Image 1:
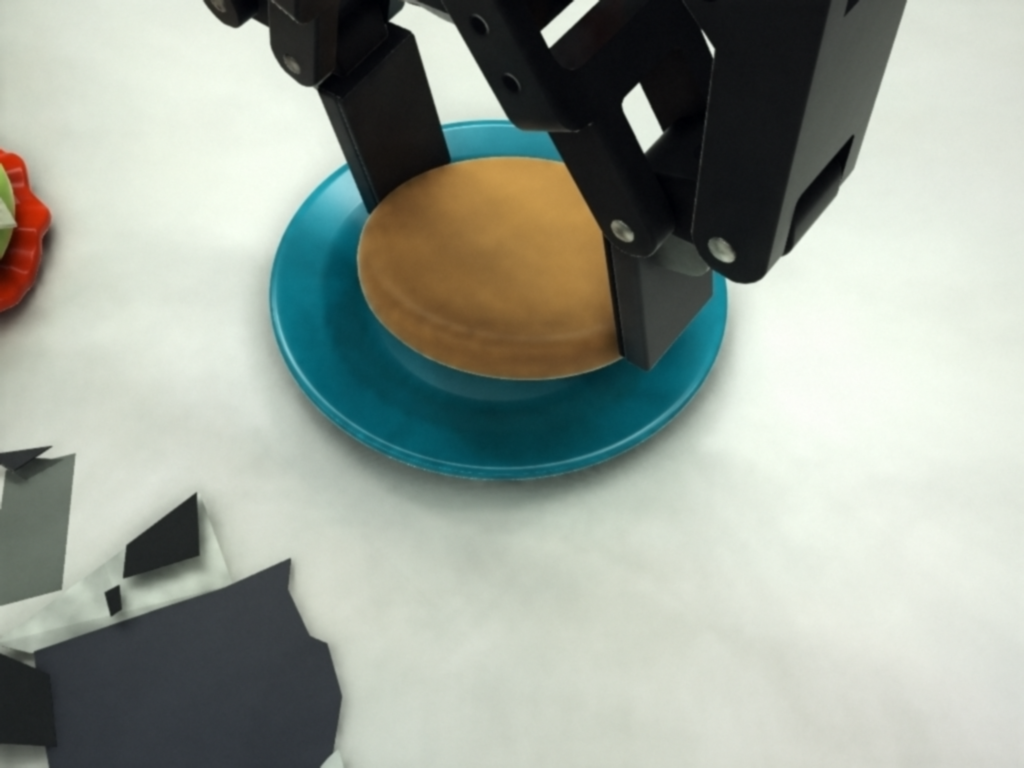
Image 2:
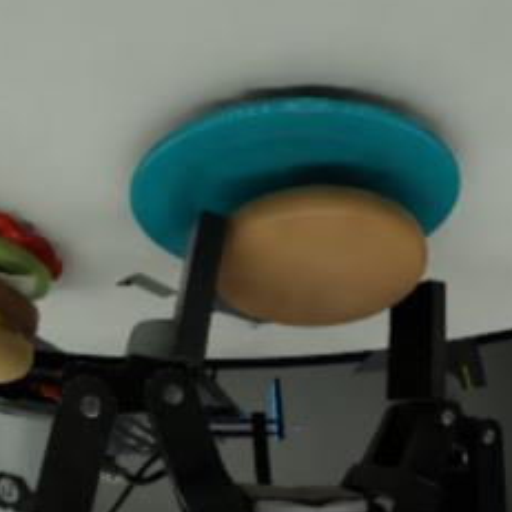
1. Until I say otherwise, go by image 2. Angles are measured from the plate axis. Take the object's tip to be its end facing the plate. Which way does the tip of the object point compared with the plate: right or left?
Right
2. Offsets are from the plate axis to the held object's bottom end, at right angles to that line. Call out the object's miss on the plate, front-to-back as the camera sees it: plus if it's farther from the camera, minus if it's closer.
+7 mm
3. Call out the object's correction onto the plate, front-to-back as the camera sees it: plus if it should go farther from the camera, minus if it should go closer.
-7 mm
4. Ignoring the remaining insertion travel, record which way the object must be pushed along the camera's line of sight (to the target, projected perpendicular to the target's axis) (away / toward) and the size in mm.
Toward, 7 mm
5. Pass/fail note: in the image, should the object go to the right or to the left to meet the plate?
To the left
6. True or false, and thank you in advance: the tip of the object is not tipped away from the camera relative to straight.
False
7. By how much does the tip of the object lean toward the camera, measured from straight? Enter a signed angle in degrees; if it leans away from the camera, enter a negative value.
-11°
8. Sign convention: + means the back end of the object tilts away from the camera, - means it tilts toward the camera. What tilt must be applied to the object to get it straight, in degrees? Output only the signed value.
+11
